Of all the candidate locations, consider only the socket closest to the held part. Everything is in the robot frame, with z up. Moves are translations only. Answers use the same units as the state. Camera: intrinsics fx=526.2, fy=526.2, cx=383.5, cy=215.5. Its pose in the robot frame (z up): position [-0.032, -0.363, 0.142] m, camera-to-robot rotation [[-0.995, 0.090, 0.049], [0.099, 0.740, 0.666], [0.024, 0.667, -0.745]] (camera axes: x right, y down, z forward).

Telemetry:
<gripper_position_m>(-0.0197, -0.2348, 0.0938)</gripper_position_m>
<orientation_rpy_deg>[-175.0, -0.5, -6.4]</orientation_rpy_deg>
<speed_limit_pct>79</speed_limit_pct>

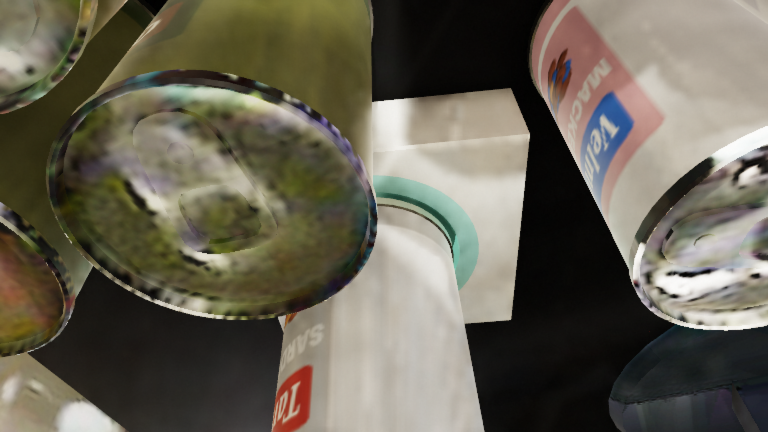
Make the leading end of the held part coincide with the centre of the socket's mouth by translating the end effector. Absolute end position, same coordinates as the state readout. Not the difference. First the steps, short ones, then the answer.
Now at (-0.0197, -0.2348, 0.0938)
Move by (0.0000, 0.0055, -0.0054)
x: -0.0197 + 0.0000 = -0.0197
y: -0.2348 + 0.0055 = -0.2293
z: 0.0938 - 0.0054 = 0.0884
So: (-0.0197, -0.2293, 0.0884)
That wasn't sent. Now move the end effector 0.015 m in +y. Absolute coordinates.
(-0.0197, -0.2198, 0.0938)
